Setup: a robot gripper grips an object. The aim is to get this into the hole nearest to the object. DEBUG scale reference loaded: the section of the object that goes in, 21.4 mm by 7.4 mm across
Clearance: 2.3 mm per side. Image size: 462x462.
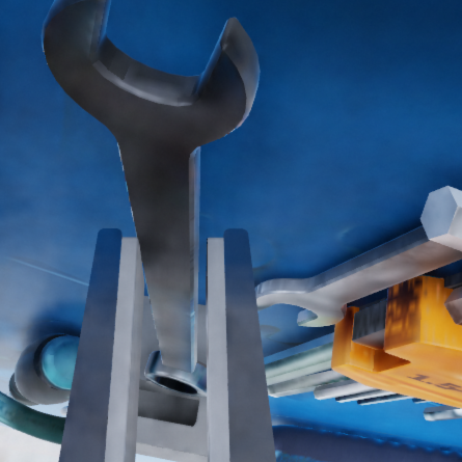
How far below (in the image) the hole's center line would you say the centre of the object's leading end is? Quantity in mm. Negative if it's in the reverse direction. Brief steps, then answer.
Leading end at (180, 382), hole at (159, 401)
Gap along the axis ≈ 4.5 mm
Pushed straight in, it lands at (181, 385)
Its miss has a component of 15.5 px toward the top of the picture
Scale that way ≈ 3.02 px/mm
Offset = 15.5 / 3.02 = 5.1 mm
=> -5.1
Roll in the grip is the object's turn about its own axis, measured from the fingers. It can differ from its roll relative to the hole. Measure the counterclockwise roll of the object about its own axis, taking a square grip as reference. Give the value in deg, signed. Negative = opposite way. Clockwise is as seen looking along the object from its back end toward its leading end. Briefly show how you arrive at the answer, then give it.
Across its leading end, its midline runs from (165, 377) to (196, 387)
Square in the fingers, that would run from (164, 382) to (197, 382)
So it's rolled about 16° clockwise
=> -16
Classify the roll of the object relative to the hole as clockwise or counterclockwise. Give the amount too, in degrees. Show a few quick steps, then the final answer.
Across its leading end, its midline runs from (165, 377) to (196, 387)
Matched to the hole, that would run from (164, 379) to (196, 385)
So it's rolled about 6° clockwise
=> 6° clockwise
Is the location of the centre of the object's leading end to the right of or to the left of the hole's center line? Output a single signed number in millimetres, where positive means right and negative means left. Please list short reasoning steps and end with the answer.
Leading end at (180, 382), hole at (159, 401)
Gap along the axis ≈ 4.5 mm
Pushed straight in, it lands at (181, 385)
Its miss has a component of 21.8 px right
Scale that way ≈ 2.98 px/mm
Offset = 21.8 / 2.98 = 7.3 mm
=> 7.3
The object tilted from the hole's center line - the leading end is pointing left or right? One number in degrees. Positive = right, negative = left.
-1
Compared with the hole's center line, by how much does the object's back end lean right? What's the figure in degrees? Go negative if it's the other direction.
1
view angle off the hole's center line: 12°
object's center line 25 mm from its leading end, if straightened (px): (176, 362)
